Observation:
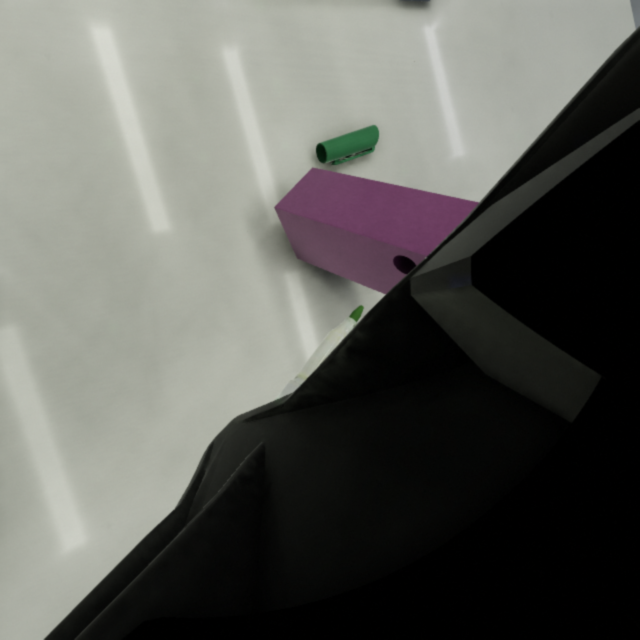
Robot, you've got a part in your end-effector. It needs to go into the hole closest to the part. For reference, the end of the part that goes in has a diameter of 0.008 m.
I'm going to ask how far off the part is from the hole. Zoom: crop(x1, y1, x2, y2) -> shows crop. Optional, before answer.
crop(290, 210, 510, 430)
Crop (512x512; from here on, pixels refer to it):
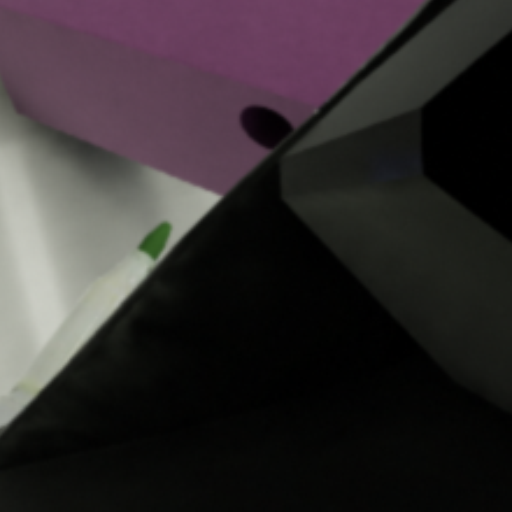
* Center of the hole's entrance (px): (267, 128)
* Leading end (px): (168, 223)
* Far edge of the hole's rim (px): (257, 143)
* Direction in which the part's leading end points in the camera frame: [0.56, -0.73, 0.38]
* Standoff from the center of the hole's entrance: 27.2 mm
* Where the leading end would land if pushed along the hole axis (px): (258, 99)
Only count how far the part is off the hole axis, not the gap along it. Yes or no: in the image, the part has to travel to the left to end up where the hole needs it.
No
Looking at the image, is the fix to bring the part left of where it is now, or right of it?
The fix is to bring it right.
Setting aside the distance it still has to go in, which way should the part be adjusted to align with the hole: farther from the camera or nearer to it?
Farther
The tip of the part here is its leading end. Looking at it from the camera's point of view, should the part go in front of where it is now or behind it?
behind
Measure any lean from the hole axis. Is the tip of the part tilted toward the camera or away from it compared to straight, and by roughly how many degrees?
Away from the camera, 4°
